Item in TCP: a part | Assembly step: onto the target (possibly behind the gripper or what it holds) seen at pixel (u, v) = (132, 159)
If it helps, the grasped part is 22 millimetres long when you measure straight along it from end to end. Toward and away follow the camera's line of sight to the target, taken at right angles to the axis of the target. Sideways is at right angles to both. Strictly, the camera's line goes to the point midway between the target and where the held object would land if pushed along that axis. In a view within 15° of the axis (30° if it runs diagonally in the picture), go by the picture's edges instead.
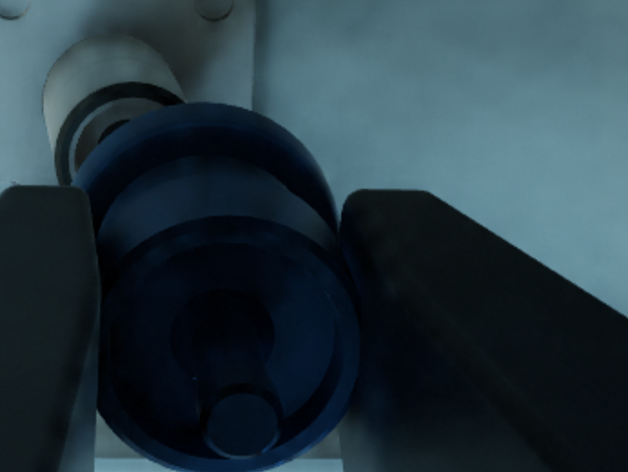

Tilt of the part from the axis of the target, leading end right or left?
Right
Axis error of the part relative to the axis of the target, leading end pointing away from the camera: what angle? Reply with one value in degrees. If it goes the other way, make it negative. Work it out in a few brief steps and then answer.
If it were straight, the part would be seen about 17° from end-on
It's seen about 23° from end-on
Its tail end leans 23 - 17 = 6° away from the camera, so its leading end points towards the camera
Answer: -6
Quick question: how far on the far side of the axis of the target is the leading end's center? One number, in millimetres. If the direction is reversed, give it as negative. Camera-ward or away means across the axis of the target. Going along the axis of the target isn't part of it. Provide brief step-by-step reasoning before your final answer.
Leading end at (197, 228), target at (132, 159)
Gap along the axis ≈ 2.3 mm
Pushed straight on, it lands at (192, 217)
Its miss has a component of 76.6 px away from the camera
Scale that way ≈ 17.75 px/mm
Offset = 76.6 / 17.75 = 4.3 mm
Answer: +4.3
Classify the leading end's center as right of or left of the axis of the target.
Right
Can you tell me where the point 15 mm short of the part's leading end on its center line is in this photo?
(225, 351)
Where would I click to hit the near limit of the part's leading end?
(148, 108)
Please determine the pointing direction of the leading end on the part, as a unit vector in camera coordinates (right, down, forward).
[-0.01, -0.30, 0.95]
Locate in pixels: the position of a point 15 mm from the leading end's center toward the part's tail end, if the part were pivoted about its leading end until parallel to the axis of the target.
(234, 314)
